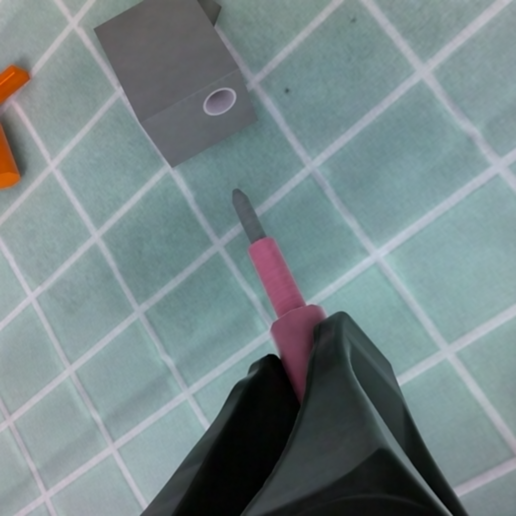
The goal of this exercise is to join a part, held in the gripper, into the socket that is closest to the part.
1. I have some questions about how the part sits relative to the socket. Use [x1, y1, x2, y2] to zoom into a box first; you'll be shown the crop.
[90, 60, 330, 300]
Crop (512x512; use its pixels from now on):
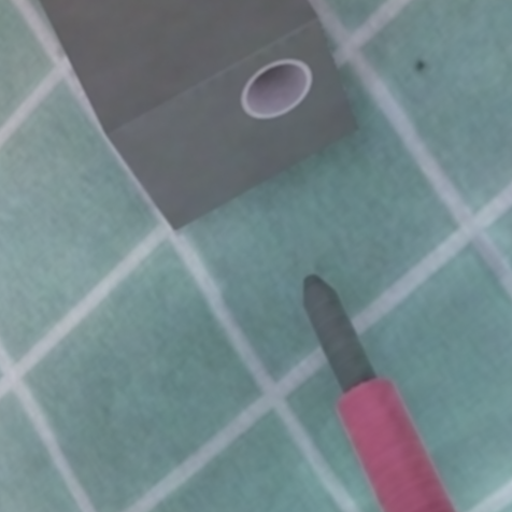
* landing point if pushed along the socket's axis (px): [209, 96]
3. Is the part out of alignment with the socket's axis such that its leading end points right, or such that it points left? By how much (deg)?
3° right
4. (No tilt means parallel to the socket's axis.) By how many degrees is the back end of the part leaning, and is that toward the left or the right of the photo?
3°, toward the left.
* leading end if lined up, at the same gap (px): [379, 264]
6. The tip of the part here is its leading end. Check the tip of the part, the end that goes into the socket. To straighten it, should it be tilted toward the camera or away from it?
Toward the camera
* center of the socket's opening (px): [276, 89]
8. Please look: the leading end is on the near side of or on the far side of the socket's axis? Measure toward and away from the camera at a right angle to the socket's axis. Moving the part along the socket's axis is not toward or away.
near side
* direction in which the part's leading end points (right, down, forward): [-0.38, -0.82, 0.43]
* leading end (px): [309, 277]
